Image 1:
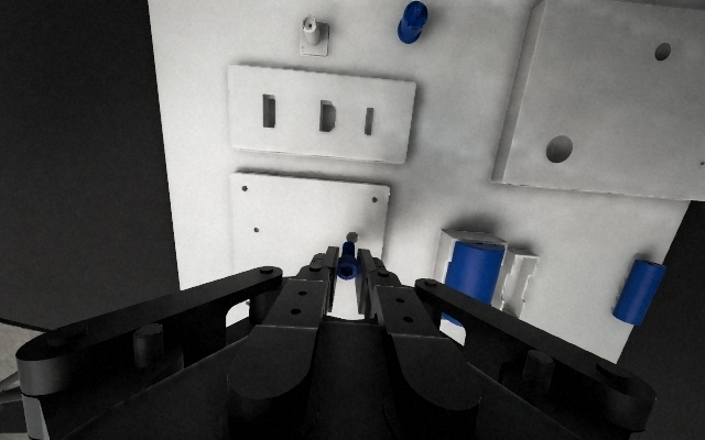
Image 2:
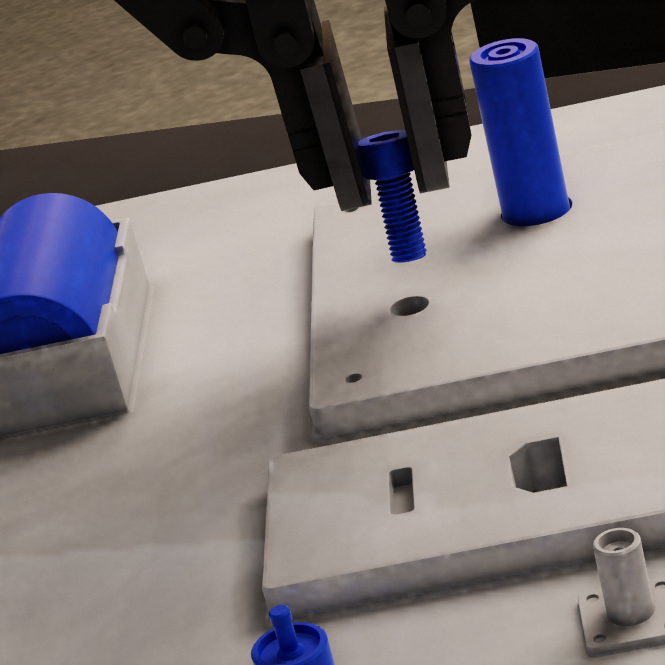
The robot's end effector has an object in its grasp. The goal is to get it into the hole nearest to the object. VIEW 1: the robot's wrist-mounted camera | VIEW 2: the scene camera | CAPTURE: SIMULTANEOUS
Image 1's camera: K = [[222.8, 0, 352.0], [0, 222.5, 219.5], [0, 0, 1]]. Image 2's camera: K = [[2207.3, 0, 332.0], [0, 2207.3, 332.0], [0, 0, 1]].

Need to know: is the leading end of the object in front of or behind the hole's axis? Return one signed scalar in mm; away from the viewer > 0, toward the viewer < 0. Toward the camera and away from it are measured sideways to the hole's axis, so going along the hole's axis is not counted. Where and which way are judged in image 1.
2.5

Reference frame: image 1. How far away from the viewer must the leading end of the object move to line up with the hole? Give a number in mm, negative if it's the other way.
-2.5

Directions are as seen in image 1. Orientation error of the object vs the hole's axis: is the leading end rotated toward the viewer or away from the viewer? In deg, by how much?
Toward, 11 deg

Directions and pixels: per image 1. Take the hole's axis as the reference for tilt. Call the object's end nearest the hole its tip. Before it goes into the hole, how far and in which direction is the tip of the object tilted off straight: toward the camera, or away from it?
11° toward the camera

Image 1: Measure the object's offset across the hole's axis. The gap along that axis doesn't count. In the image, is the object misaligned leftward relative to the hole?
Yes

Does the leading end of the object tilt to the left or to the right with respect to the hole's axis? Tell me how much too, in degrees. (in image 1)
Right, 1 deg

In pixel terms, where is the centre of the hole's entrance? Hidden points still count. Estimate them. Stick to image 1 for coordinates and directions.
[352, 237]

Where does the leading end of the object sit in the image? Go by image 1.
[348, 245]

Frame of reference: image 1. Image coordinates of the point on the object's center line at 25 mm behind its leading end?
[347, 268]

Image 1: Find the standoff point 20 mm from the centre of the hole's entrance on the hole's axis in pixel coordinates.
[352, 247]

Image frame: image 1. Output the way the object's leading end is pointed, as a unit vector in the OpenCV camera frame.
[0.02, -0.42, 0.91]

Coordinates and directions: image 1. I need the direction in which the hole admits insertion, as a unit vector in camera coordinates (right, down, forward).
[-0.01, -0.24, 0.97]

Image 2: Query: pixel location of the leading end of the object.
[409, 257]

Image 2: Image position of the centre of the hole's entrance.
[409, 305]

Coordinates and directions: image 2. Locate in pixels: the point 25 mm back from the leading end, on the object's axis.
[386, 150]

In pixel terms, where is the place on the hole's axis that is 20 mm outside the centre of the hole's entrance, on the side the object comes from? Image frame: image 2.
[390, 227]

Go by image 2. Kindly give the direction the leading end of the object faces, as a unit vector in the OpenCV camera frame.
[0.21, 0.94, 0.27]

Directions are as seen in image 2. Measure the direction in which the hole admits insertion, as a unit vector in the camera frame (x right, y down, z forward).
[0.22, 0.87, 0.44]

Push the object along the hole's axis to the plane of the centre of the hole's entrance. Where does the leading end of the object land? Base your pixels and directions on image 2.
[419, 298]

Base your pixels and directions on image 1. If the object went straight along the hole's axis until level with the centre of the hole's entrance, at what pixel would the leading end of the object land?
[348, 240]

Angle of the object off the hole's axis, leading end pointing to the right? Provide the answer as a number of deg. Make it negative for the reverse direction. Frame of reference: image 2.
-1
